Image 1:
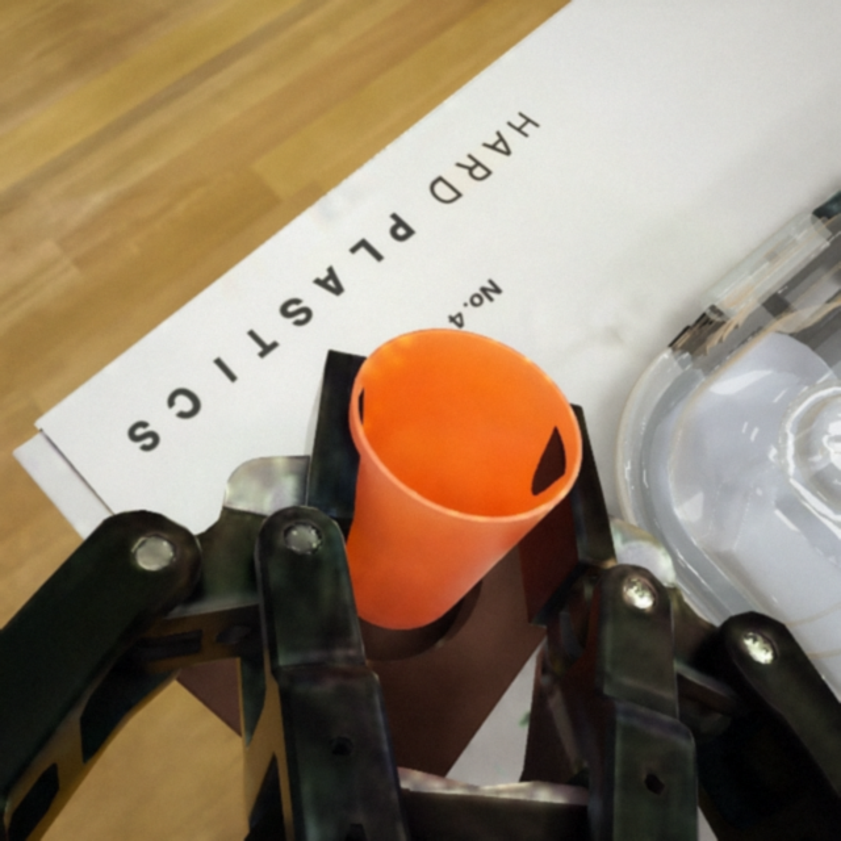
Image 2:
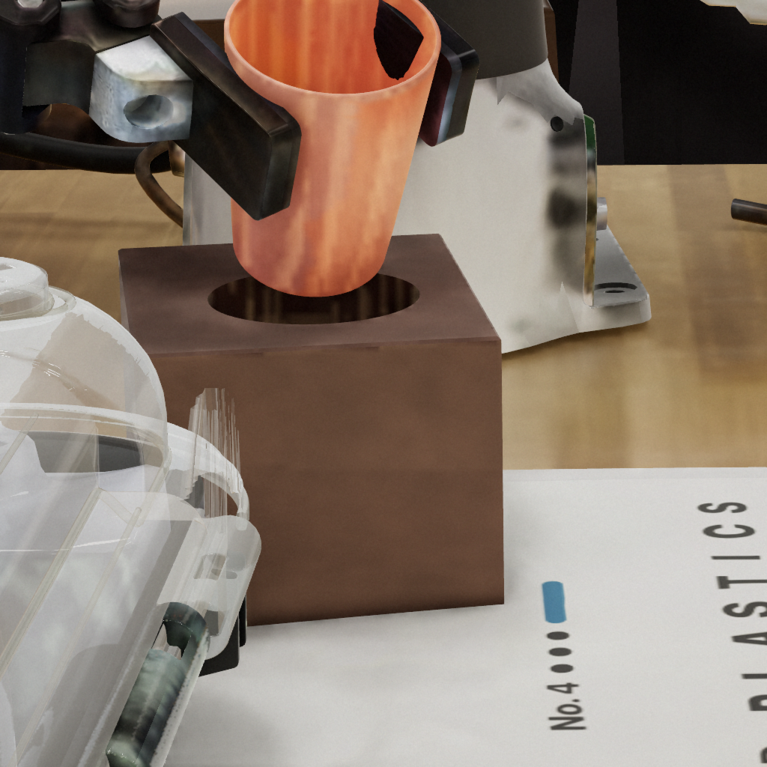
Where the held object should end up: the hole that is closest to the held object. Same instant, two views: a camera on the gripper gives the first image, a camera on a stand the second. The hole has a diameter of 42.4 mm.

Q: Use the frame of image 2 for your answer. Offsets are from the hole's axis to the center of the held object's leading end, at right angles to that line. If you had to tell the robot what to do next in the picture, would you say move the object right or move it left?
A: I'd say move it right.
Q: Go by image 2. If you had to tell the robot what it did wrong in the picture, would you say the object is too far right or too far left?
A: I'd say it's too far left.
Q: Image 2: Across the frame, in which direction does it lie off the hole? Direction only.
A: left
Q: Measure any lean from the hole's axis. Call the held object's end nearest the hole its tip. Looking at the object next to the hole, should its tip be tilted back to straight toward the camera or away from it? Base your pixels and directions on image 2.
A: Its tip should be tilted back toward the camera.
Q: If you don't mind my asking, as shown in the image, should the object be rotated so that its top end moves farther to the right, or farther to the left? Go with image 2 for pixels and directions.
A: Its top end should move 6° farther to the left.
